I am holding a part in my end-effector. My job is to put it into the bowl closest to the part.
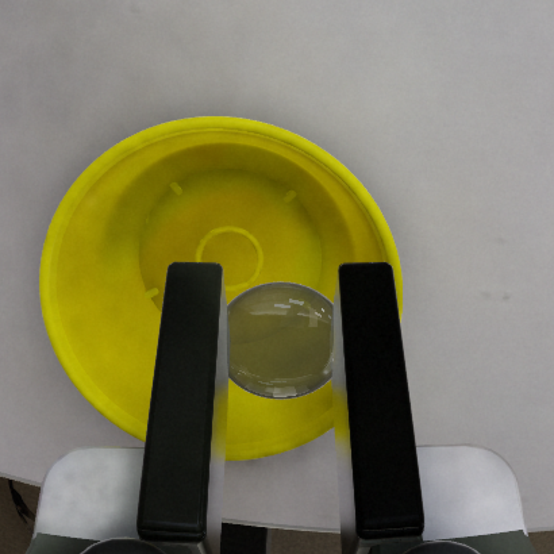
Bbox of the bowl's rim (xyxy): [48, 128, 391, 452]
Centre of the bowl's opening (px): (216, 303)
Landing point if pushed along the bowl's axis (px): (280, 318)
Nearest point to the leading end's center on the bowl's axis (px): (213, 316)
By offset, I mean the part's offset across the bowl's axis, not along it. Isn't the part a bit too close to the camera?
No
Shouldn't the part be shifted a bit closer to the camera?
Yes
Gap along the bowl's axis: 6.2 mm
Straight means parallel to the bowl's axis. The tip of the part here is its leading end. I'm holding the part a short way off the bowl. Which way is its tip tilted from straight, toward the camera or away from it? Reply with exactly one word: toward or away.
toward
